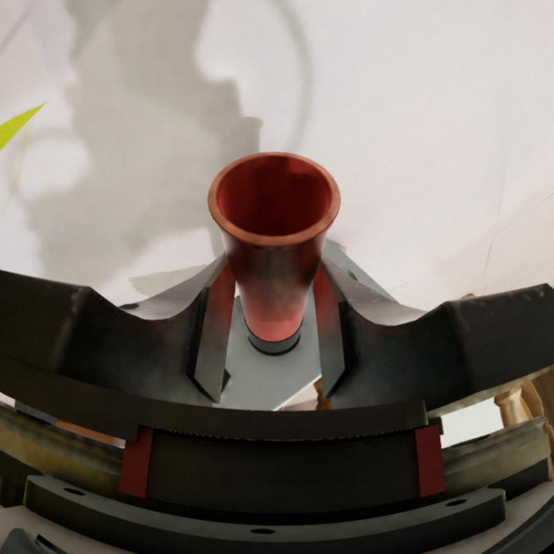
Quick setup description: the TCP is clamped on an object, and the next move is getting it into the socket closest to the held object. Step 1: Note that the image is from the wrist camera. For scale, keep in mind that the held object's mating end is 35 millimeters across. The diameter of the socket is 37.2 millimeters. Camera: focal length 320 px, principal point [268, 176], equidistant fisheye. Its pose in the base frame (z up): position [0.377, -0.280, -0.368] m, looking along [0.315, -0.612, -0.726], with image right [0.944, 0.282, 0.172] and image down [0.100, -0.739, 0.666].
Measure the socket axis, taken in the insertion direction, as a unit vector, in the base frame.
[0.29, -0.96, 0.00]
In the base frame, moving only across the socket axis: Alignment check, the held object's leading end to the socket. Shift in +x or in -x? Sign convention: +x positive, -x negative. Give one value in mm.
0.8
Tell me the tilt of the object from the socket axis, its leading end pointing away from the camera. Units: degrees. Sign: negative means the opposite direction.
-1
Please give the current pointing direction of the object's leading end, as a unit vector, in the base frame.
[0.29, -0.96, 0.02]
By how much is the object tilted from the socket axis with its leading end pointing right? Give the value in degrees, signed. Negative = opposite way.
1
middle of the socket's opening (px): [274, 331]
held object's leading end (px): [273, 328]
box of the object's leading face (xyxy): [247, 306, 299, 352]
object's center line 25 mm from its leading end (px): [273, 314]
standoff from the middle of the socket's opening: 9.6 mm
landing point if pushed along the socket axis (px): [273, 333]
